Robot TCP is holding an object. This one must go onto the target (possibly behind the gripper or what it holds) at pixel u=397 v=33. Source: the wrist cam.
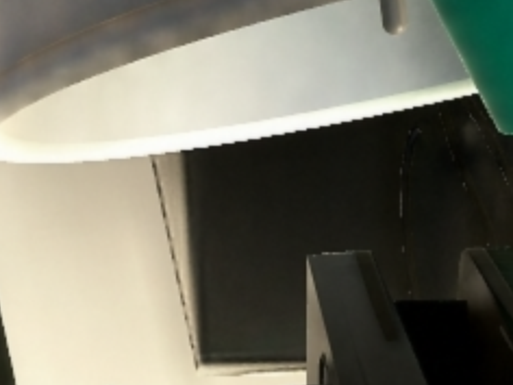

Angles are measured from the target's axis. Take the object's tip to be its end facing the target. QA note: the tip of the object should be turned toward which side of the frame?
Left
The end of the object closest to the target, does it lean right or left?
It leans right.
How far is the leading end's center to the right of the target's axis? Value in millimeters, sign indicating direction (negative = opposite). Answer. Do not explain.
-4.0
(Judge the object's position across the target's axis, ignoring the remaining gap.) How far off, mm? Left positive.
4.0 mm
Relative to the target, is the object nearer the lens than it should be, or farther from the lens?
Farther
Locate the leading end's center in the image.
(414, 301)
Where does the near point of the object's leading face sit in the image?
(414, 302)
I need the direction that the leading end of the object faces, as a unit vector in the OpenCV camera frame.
[-0.04, -1.00, -0.05]
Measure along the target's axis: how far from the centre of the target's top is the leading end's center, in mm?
27.3 mm
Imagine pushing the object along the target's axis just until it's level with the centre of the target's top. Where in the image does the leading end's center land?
(361, 49)
